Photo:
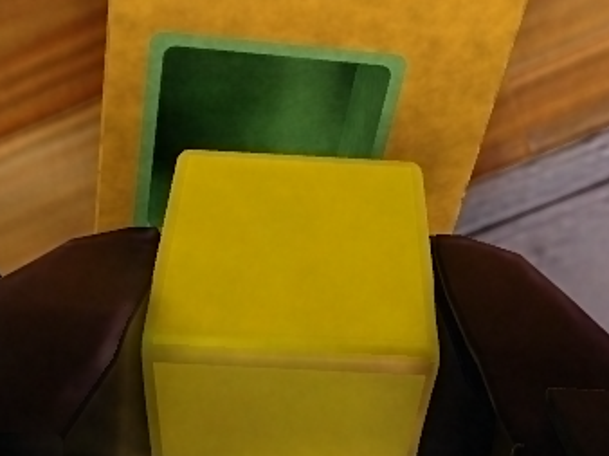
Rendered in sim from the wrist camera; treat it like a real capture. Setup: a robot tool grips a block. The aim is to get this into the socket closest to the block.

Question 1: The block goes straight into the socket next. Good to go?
No. Tilt the block's back end 10 degrees to the right and 7 degrees nearer to the camera, pivoting on its leading end. Twist it 7 degrees clockwise, as seen from its back end. Move the block 2 mm to the left and 3 mm nearer to the camera. Then guide it straight in.
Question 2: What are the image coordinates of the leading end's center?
[296, 228]
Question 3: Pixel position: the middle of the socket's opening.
[265, 149]
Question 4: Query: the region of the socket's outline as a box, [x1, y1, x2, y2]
[146, 44, 393, 236]
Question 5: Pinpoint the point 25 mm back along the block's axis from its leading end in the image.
[287, 394]
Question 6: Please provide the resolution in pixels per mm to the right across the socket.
6.8
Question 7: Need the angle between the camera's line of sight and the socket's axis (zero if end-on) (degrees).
34 degrees
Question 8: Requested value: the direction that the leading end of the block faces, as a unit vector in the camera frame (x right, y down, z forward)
[0.02, -0.64, 0.77]
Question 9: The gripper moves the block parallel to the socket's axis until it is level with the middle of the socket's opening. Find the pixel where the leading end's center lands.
[283, 160]
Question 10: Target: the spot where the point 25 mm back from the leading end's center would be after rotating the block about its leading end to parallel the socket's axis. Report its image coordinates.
[323, 373]
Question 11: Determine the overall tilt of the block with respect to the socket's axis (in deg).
12 degrees
